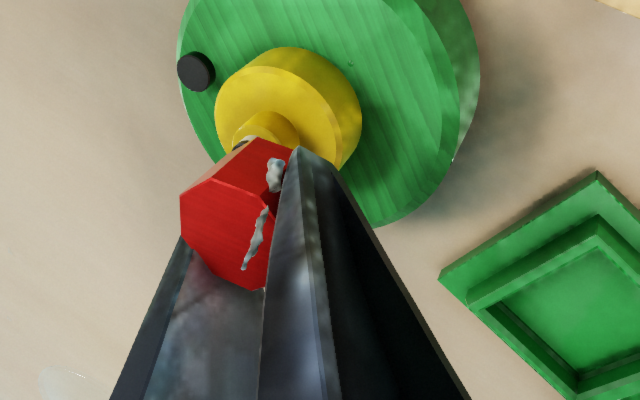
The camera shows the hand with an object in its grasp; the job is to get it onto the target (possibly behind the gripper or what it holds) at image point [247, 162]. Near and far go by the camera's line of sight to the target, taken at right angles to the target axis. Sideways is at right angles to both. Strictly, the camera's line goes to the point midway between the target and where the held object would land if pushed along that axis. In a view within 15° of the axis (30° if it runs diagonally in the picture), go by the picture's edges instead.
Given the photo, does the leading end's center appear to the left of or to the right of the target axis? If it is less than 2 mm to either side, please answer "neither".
Right

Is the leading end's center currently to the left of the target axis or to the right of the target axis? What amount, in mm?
7.4 mm right

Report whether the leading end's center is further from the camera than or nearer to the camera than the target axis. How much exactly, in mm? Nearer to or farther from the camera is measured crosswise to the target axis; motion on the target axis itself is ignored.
8.1 mm nearer

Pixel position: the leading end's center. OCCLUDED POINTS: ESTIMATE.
(276, 191)

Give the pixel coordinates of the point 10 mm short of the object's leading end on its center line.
(247, 222)

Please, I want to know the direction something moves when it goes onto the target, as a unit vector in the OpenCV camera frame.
[0.40, -0.53, 0.75]

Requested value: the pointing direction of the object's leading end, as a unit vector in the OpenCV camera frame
[0.42, -0.51, 0.75]

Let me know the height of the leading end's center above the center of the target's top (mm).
8.9

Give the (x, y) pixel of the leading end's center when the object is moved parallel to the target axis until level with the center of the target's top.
(298, 166)
